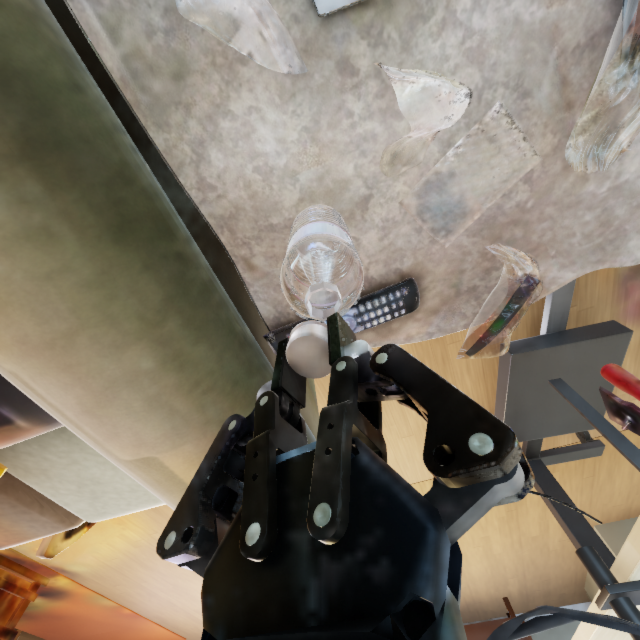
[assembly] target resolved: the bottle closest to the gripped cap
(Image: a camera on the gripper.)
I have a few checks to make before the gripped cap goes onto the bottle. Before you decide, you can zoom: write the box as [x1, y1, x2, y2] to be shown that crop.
[250, 260, 380, 390]
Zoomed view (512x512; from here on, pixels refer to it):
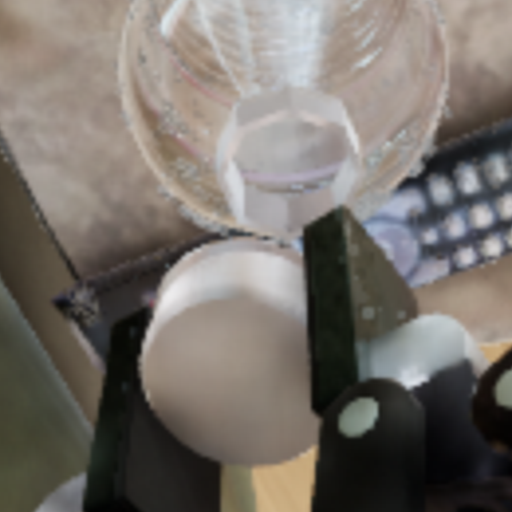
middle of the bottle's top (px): (290, 175)
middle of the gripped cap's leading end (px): (255, 332)
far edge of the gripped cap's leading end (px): (259, 421)
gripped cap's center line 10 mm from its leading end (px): (240, 369)
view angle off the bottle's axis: 28°
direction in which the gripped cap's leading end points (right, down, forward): [0.19, -0.43, 0.88]
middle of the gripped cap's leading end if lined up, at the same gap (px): (301, 294)
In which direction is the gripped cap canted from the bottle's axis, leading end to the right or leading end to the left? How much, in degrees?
right, 12°
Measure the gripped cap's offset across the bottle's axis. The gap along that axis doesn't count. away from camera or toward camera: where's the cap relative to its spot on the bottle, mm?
away from camera, 6.0 mm
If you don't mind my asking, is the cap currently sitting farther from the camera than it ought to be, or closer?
farther
